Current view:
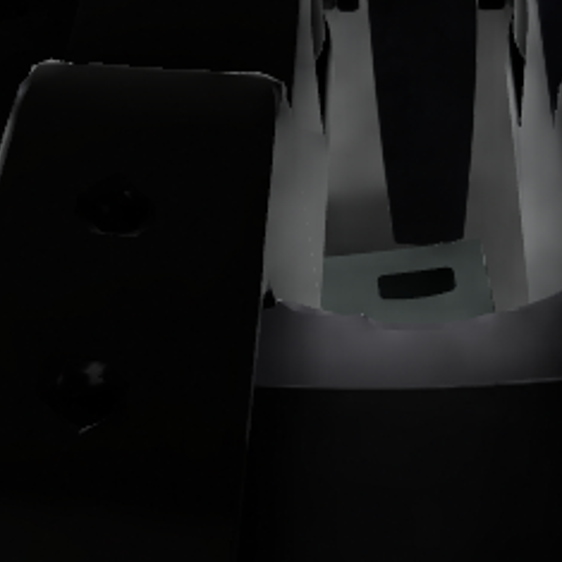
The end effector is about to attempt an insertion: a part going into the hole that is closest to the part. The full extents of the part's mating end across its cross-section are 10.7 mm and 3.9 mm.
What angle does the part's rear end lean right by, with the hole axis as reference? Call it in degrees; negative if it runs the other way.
0
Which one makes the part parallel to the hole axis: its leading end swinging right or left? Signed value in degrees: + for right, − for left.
0
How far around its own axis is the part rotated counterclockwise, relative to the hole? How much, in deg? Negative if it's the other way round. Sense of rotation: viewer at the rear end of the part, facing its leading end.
-5
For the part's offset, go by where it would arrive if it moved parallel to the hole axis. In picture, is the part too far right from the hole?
Yes
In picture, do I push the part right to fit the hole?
No
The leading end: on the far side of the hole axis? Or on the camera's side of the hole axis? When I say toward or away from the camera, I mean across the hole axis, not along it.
camera's side
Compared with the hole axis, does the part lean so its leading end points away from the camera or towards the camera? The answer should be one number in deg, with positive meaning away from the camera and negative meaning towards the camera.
-9
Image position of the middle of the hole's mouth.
(416, 284)
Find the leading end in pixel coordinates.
(428, 239)
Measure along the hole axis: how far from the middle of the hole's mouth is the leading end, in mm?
25.5 mm
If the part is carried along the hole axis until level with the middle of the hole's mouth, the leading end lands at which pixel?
(430, 306)
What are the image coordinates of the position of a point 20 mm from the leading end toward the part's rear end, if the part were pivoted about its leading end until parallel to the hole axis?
(426, 173)
